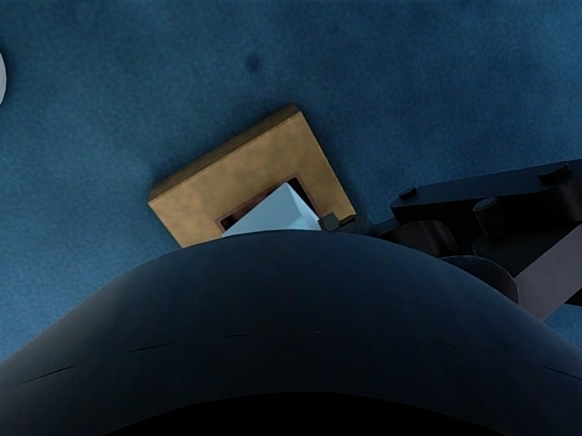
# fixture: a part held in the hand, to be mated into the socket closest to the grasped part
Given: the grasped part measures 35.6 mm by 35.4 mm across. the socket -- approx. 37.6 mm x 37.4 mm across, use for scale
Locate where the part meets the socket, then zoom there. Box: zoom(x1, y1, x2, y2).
zoom(160, 130, 390, 360)
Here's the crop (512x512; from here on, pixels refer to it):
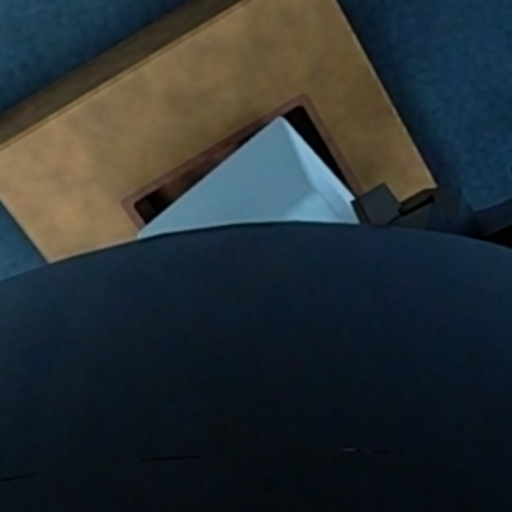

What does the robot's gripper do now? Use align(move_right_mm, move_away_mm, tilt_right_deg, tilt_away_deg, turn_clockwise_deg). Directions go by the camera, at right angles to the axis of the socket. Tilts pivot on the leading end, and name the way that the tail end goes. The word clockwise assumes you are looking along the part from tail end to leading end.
align(0.1, 0.1, 1, 1, 10)

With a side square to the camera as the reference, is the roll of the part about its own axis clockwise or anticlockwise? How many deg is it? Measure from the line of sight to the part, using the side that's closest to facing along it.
Anticlockwise, 23°
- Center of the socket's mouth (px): (264, 228)
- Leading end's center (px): (266, 236)
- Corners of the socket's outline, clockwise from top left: (131, 204), (301, 103), (388, 250), (229, 342)
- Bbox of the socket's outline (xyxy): [131, 103, 388, 342]
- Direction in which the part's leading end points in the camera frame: [-0.16, -0.39, 0.91]
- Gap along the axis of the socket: 3.8 mm
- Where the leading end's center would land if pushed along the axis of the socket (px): (263, 227)
